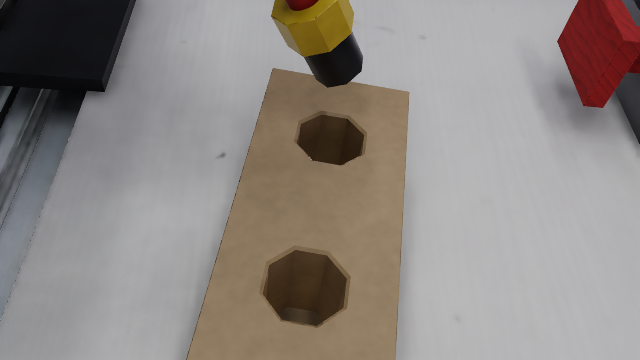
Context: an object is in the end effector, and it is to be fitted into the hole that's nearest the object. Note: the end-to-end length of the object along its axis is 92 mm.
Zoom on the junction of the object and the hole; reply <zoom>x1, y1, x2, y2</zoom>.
<zoom>200, 0, 450, 250</zoom>
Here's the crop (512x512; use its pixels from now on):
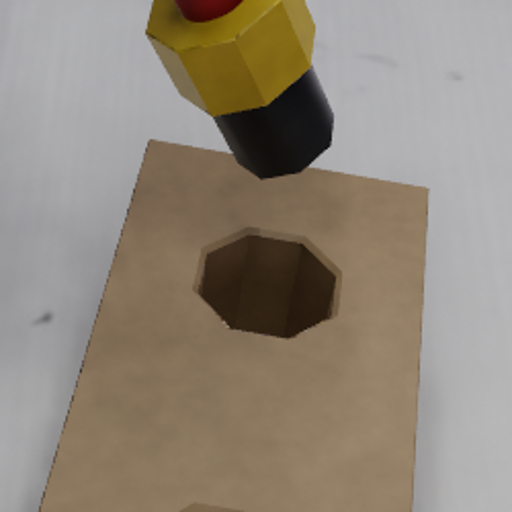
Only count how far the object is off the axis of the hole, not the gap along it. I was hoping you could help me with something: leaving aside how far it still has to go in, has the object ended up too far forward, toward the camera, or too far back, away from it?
back
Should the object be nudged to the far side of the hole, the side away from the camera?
No
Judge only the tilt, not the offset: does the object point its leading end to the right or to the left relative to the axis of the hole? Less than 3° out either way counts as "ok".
right
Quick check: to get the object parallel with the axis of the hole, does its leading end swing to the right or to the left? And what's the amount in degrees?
left, 27°
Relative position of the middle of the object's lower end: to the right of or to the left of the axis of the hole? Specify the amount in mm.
left, 1.2 mm
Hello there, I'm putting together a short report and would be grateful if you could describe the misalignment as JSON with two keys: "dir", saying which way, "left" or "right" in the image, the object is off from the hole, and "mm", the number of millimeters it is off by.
{"dir": "left", "mm": 1.2}
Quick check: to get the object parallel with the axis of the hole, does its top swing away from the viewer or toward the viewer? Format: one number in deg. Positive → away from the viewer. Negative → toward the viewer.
8
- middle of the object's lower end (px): [286, 140]
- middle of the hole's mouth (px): [268, 280]
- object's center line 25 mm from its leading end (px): [228, 22]
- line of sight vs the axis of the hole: 44°
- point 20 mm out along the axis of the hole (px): [283, 197]
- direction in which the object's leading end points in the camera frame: [0.37, 0.54, 0.75]
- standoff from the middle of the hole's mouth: 29.1 mm
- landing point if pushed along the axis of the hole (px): [264, 266]
